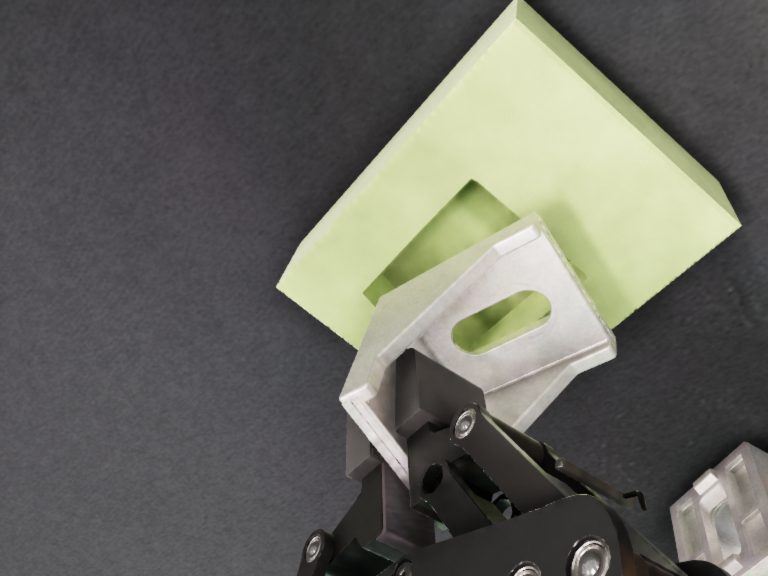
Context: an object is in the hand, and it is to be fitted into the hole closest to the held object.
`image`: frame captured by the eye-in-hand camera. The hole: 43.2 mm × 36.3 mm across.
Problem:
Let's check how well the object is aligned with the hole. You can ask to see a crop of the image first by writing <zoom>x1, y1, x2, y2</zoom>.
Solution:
<zoom>318, 70, 768, 520</zoom>
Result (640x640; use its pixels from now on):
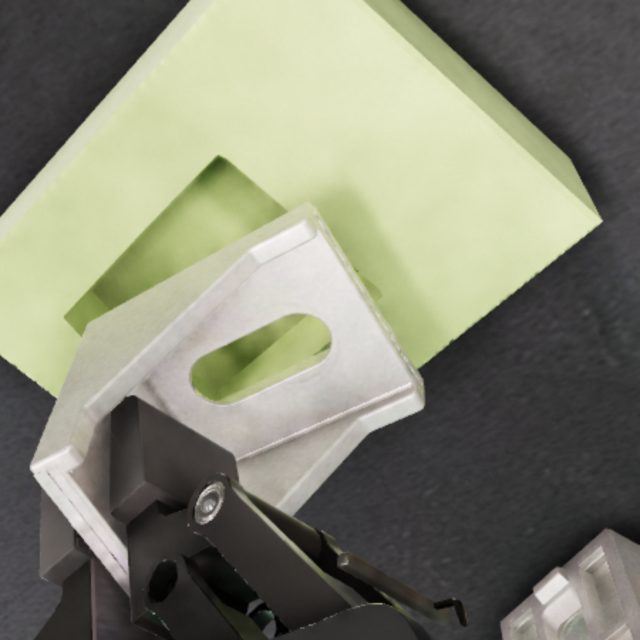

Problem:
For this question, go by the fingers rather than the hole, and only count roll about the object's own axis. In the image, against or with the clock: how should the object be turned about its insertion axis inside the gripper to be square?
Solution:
against the clock

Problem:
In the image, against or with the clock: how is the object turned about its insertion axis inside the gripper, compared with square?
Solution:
with the clock

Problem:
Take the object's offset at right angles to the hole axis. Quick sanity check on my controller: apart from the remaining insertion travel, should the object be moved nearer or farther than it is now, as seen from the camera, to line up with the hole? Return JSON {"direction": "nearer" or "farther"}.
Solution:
{"direction": "farther"}

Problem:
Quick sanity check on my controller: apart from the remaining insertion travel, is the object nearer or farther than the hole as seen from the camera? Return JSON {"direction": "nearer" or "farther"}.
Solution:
{"direction": "nearer"}

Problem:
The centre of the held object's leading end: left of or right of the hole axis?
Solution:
right

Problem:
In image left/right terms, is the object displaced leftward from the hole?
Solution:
No

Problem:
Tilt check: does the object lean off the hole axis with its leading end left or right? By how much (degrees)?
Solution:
1 deg right

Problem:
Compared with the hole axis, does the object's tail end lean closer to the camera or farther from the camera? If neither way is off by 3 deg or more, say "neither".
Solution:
neither

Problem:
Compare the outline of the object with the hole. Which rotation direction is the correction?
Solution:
Counterclockwise

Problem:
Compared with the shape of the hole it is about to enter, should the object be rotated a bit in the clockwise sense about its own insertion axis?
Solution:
No
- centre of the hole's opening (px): (213, 309)
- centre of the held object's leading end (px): (249, 345)
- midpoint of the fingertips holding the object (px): (137, 459)
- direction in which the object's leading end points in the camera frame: [0.17, -0.47, 0.87]
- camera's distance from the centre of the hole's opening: 19.4 cm
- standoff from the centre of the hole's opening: 1.6 cm
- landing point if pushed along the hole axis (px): (253, 295)
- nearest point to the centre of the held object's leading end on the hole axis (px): (206, 360)
